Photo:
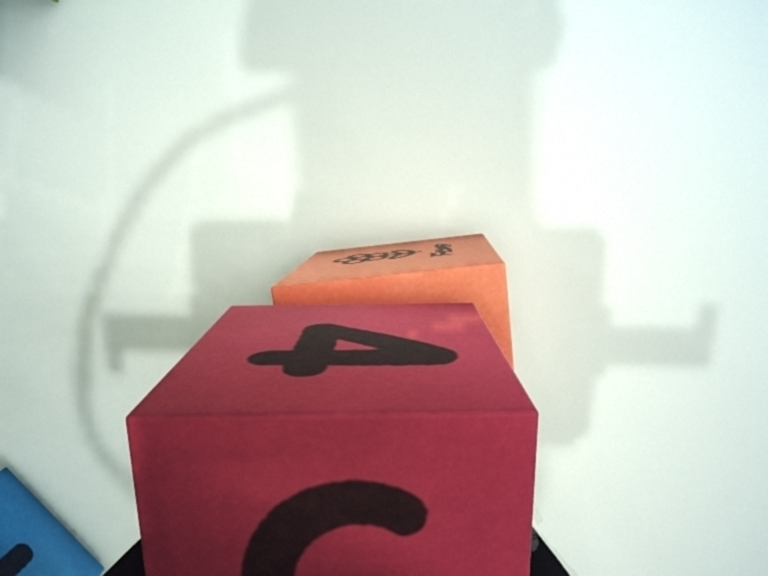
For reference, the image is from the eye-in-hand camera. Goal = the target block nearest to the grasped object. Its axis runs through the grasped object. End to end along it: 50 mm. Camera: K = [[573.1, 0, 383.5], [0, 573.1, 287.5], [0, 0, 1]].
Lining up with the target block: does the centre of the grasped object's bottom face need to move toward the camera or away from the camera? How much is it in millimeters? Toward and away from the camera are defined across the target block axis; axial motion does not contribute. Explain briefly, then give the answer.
Leading end at (354, 414), target block at (398, 384)
Gap along the axis ≈ 3.9 mm
Pushed straight on, it lands at (357, 407)
Its miss has a component of 31.5 px away from the camera
Scale that way ≈ 4.23 px/mm
Offset = 31.5 / 4.23 = 7.4 mm
Answer: 7.4 mm toward

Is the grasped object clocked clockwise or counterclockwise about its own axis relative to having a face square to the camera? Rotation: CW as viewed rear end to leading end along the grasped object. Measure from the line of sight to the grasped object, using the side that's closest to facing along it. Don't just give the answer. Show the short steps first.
Across its leading end, its midline runs from (238, 416) to (470, 413)
Square to the camera, that would run from (238, 404) to (469, 425)
So it's rolled about 6° counterclockwise
Answer: Counterclockwise

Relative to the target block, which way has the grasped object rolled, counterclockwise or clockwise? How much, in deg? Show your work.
Across its leading end, its midline runs from (238, 416) to (470, 413)
Matched to the target block, that would run from (240, 428) to (470, 401)
So it's rolled about 7° clockwise
Answer: 7° clockwise

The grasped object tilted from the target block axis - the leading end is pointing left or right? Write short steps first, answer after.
Leading end at (354, 414)
30 mm back along its center line: (347, 497)
If it were straight, that would be at (331, 492)
The difference has a component of 16.0 px right
At about 6.07 px/mm, that's 16.0 / 6.07 = 2.6 mm
Its rear end leans asin(2.6 / 30) = 5° that way, so its leading end points left
Answer: Left

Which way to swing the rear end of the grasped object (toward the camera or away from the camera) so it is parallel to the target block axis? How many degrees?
0°

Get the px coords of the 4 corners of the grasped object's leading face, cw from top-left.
(230, 304), (474, 302), (468, 514), (246, 517)

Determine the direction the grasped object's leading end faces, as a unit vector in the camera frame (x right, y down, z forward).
[-0.01, -0.24, 0.97]
